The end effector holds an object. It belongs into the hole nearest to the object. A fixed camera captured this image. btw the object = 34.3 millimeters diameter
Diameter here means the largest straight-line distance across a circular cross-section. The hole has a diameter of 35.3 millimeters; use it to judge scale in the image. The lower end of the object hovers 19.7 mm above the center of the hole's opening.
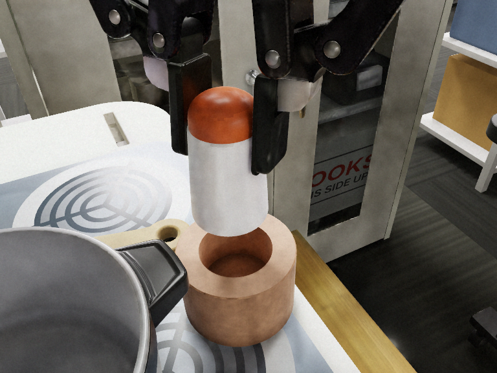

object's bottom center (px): [230, 212]
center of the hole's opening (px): [235, 247]
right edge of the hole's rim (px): [272, 244]
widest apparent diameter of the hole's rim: 74 px
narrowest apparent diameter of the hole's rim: 55 px
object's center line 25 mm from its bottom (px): [227, 167]
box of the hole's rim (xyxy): [198, 222, 272, 277]
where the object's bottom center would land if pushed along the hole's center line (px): [232, 242]
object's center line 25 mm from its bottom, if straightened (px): [226, 167]

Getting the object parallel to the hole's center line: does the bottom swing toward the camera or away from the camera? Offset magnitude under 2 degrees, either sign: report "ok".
ok

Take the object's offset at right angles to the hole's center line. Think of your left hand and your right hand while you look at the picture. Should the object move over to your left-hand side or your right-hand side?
It should move over to the right-hand side.

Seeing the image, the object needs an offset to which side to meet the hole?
The right

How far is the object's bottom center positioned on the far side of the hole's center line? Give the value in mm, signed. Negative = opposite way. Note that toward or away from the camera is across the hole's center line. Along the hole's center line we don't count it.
4

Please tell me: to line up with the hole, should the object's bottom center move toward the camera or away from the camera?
toward
